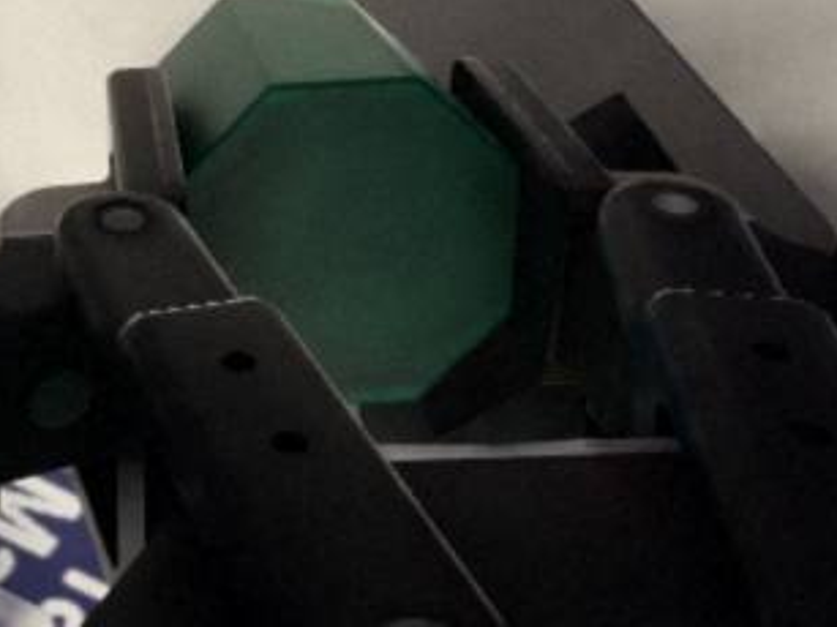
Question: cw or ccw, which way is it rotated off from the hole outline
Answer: ccw
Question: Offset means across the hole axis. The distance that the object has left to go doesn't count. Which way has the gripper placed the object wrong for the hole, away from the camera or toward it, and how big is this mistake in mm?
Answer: Toward the camera, 3.7 mm.
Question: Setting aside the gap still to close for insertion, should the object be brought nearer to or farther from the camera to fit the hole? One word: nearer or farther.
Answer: farther
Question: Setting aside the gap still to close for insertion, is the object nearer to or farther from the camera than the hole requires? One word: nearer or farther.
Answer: nearer
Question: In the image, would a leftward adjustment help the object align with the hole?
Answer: No
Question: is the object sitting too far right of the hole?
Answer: no
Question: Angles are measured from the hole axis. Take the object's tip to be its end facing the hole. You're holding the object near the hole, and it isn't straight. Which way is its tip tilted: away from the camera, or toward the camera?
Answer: toward
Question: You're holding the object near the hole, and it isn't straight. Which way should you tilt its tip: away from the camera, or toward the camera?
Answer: away
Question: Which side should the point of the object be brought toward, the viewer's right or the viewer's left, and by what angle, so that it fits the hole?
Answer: The viewer's left, 10°
